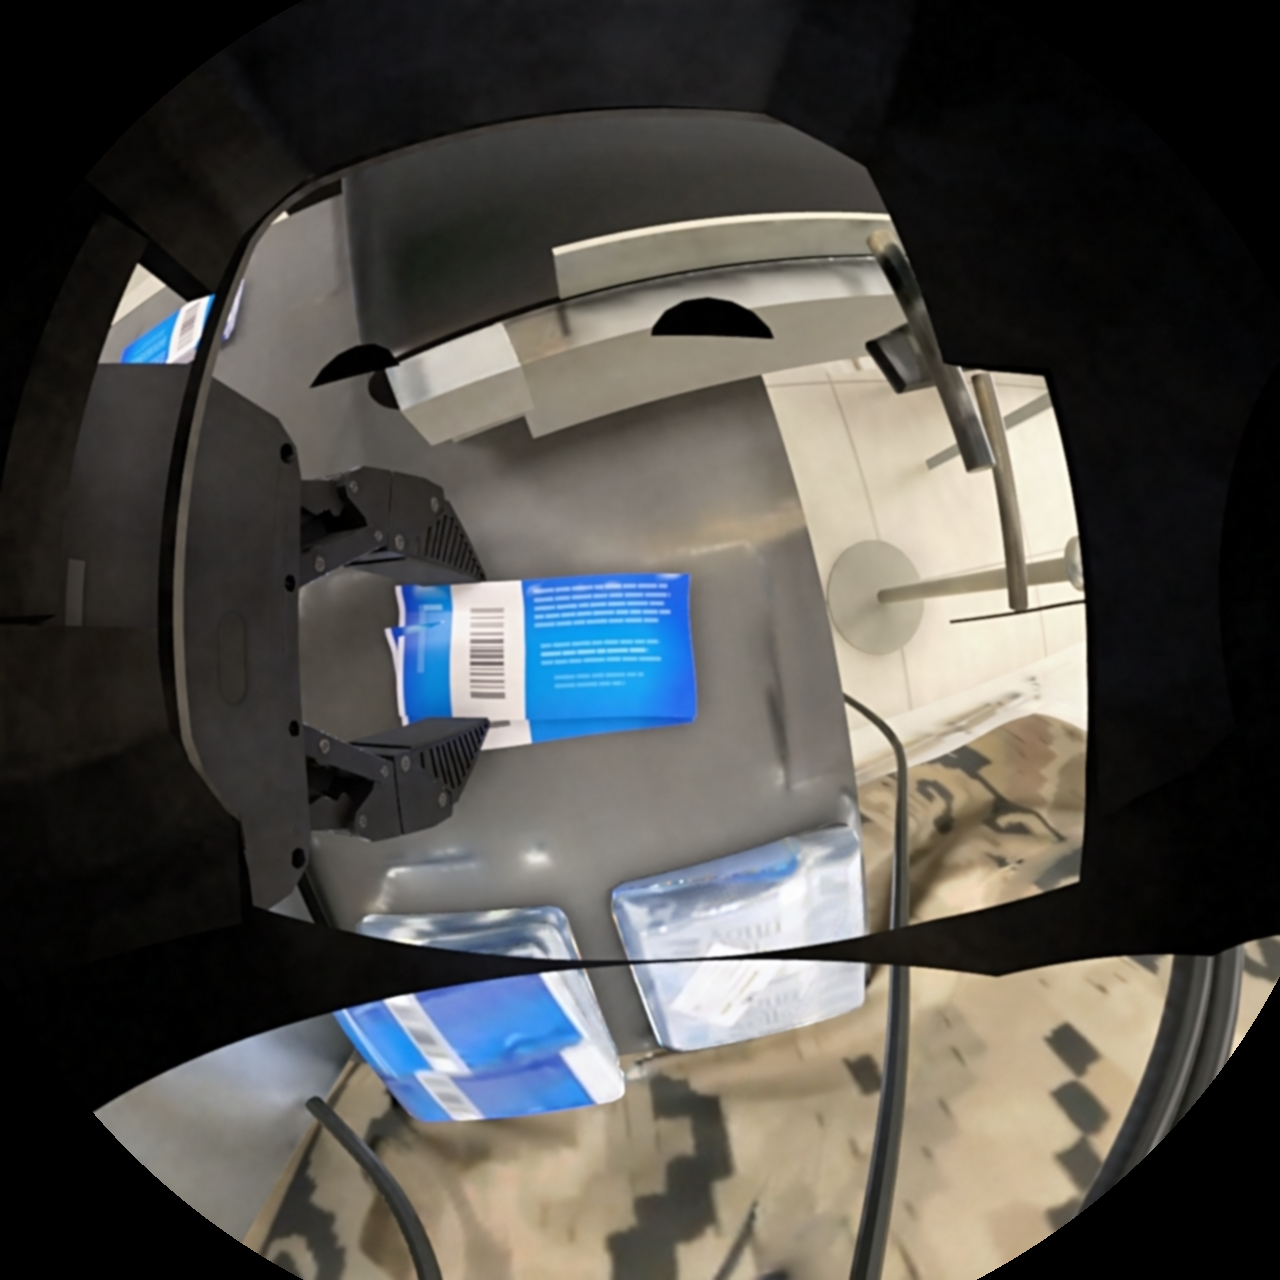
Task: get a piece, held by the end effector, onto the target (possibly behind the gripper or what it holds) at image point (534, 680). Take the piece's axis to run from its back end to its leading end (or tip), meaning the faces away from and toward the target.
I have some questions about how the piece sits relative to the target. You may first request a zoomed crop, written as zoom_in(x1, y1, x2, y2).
zoom_in(320, 410, 860, 950)
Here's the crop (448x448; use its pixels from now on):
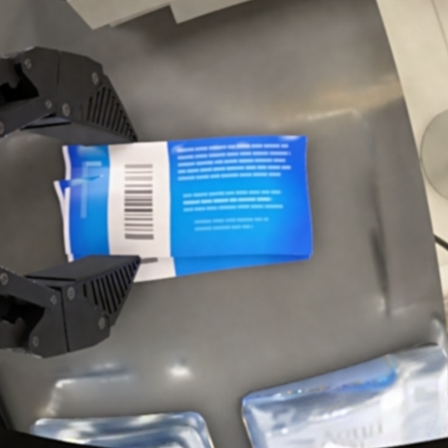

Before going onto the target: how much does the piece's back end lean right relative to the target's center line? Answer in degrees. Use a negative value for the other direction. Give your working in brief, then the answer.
Leading end at x=178, y=205
10 mm back along its center line: x=173, y=206
If it were straight, that would be at x=175, y=206
The difference has a component of 1.7 px left
At about 2.12 px/mm, that's 1.7 / 2.12 = 0.8 mm
Its back end leans asin(0.8 / 10) = 5° that way, so its leading end points right
Answer: -5

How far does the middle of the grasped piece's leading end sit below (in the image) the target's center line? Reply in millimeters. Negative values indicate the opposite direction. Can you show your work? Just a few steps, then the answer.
Leading end at x=178, y=205, target at x=178, y=224
Gap along the axis ≈ 4.3 mm
Pushed straight on, it lands at x=180, y=205
Its miss has a component of 18.7 px up in the image
Scale that way ≈ 2.01 px/mm
Offset = 18.7 / 2.01 = 9.3 mm
Answer: -9.3

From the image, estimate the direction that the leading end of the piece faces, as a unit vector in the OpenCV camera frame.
[0.03, 0.00, 1.00]

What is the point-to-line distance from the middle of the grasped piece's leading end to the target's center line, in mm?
9.4 mm
